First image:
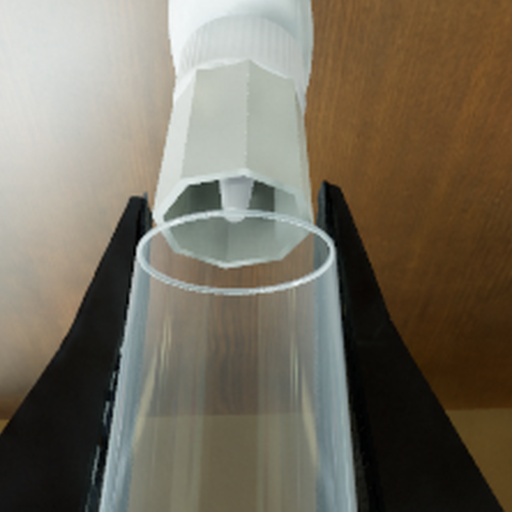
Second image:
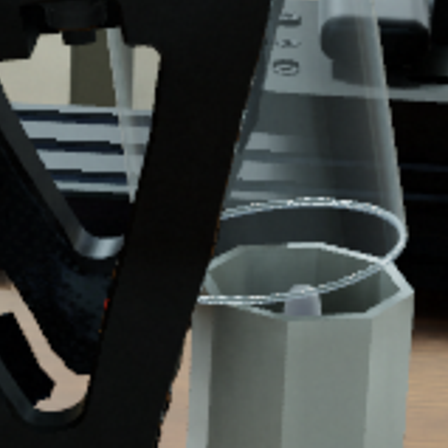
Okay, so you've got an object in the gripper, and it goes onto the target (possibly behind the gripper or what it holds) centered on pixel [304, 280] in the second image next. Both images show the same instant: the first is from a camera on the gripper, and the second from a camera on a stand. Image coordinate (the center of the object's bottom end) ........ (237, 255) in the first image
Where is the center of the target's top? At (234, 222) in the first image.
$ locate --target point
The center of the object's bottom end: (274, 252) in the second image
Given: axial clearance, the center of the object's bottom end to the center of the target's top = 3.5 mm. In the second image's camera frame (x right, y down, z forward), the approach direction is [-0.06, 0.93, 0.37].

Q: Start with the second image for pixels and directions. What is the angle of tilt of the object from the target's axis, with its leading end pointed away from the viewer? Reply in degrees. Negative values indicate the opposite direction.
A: 0

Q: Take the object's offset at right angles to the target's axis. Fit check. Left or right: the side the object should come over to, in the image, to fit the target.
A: Right

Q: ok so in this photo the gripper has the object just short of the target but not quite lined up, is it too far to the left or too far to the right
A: too far to the left

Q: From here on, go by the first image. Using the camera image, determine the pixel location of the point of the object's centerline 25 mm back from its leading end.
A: (231, 446)

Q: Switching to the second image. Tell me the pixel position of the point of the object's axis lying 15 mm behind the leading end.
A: (257, 131)

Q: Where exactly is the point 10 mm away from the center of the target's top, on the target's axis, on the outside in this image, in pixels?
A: (309, 200)

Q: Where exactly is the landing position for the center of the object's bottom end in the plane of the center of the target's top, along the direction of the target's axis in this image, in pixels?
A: (272, 280)

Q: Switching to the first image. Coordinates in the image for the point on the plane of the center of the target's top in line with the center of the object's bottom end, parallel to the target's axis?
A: (238, 236)

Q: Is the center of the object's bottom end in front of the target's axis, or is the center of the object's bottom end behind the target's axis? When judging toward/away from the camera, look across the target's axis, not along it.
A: Behind

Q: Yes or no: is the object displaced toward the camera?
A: No
